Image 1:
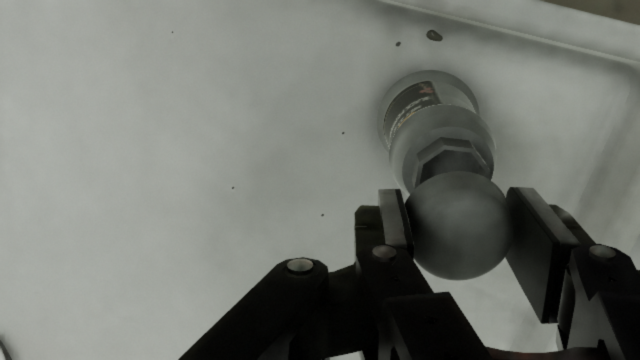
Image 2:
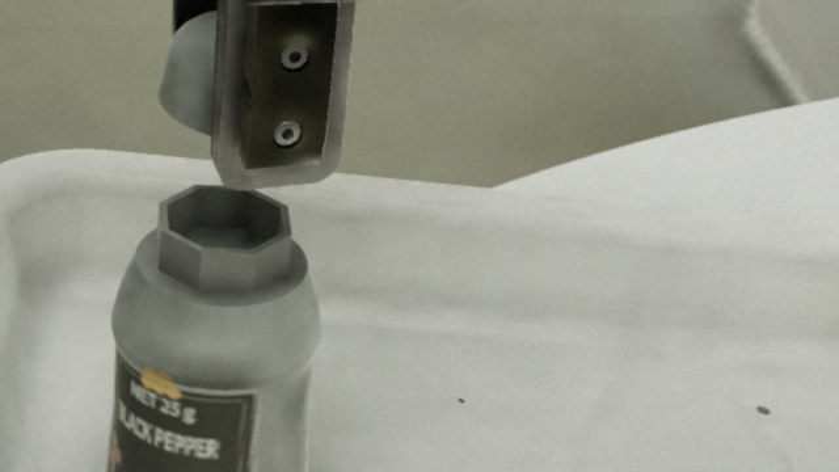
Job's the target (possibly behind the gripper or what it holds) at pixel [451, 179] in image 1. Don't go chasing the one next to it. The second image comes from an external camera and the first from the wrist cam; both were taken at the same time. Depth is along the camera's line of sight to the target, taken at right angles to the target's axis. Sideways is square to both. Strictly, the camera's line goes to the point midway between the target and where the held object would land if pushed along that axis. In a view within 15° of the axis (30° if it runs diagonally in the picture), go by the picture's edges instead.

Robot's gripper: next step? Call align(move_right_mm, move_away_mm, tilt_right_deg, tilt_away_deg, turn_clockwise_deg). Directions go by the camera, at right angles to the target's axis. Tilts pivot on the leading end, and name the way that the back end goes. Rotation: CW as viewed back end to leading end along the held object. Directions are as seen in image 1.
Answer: align(3.6, -0.4, 0, -2, 0)
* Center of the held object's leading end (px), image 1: [454, 220]
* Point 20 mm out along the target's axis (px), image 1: [462, 206]
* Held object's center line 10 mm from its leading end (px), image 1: [461, 238]
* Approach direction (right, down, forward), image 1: [0.05, -0.39, 0.92]
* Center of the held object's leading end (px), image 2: [247, 100]
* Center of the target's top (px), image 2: [224, 218]
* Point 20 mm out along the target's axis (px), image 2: [232, 121]
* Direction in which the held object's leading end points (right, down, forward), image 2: [-0.12, 0.86, 0.49]
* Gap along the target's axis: 25.7 mm
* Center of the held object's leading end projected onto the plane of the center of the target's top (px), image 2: [237, 227]
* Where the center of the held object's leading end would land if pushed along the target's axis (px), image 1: [441, 184]

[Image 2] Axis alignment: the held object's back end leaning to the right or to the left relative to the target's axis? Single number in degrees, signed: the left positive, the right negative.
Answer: -1.7

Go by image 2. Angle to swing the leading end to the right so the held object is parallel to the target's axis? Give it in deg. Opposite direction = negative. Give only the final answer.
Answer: 1.7

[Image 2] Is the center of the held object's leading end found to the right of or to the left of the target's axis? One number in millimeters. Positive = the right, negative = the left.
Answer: 2.4

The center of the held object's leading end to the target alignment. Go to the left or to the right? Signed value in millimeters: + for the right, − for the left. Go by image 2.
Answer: -2.4
